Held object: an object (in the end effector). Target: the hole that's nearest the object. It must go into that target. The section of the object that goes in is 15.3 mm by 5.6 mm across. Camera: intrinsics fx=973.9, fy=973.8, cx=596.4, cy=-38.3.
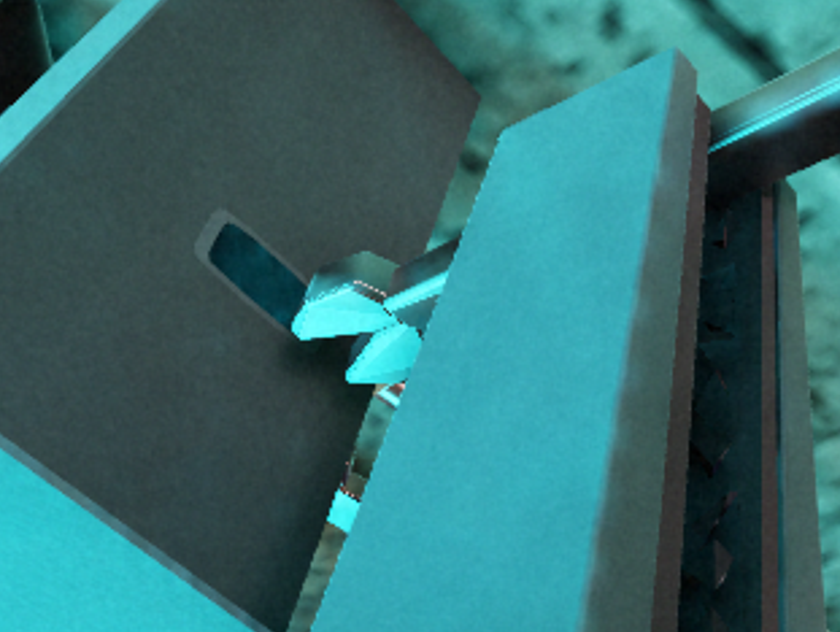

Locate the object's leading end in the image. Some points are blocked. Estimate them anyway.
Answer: [326, 341]
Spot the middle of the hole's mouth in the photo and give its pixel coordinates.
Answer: [267, 280]
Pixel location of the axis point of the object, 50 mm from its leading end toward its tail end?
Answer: [720, 155]
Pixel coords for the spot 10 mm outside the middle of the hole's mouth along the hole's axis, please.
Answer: [326, 249]
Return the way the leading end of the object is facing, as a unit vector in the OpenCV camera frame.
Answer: [-0.80, 0.47, 0.37]
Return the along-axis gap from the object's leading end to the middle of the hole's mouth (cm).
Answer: 0.9 cm
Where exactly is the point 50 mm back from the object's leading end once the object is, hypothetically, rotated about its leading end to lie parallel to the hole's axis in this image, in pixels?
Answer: [720, 156]
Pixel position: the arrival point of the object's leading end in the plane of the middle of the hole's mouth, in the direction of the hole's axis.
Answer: [269, 368]
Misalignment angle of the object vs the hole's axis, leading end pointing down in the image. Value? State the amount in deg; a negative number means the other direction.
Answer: 0
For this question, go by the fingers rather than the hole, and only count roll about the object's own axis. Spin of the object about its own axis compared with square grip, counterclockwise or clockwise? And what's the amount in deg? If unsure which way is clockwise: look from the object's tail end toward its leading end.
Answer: clockwise, 1°
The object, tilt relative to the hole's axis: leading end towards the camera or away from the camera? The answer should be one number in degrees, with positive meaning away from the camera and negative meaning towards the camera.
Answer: 0
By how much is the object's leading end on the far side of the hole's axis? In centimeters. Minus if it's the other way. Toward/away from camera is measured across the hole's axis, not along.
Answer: -0.4
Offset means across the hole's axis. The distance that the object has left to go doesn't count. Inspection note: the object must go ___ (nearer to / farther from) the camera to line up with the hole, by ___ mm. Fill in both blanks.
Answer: Farther from, 4 mm
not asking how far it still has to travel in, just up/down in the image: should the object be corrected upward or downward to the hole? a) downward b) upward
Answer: b
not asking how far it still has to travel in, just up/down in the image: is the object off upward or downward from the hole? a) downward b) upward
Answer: a
